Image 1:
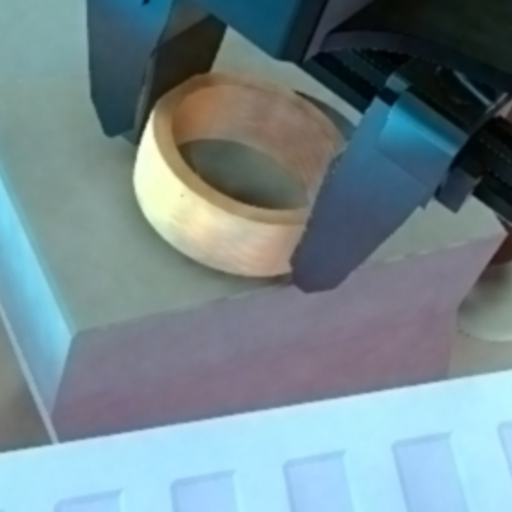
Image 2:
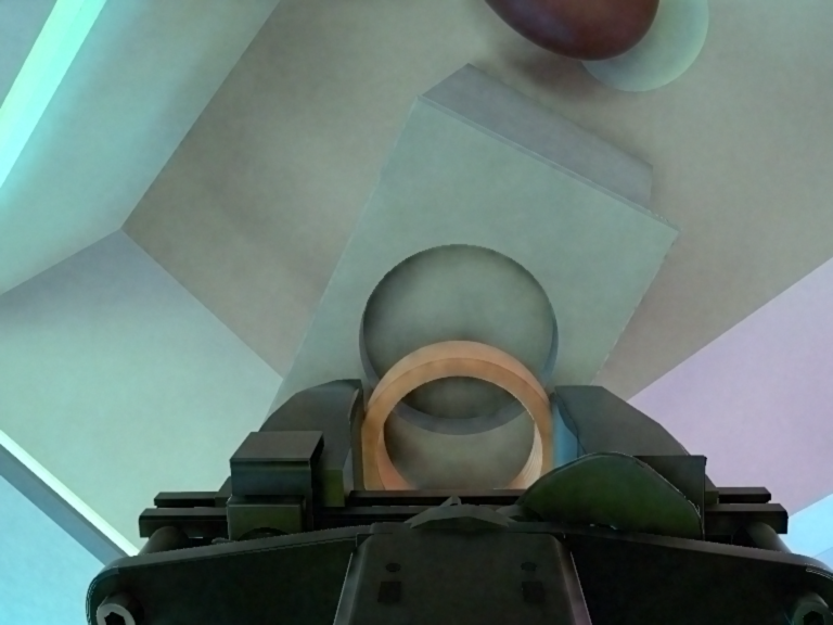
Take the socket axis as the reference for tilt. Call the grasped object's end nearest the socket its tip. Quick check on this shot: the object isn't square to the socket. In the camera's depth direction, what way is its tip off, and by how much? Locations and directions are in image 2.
Away from the camera, 4.0°
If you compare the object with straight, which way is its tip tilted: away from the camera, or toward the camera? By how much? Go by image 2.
Away from the camera, 4.0 degrees
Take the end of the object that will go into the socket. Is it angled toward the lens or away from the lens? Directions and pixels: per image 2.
Away from the lens
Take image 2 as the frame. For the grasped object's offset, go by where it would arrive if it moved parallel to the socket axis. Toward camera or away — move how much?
19.2 mm toward the camera.
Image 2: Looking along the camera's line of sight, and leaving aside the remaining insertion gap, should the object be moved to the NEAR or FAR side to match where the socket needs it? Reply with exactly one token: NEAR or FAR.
NEAR
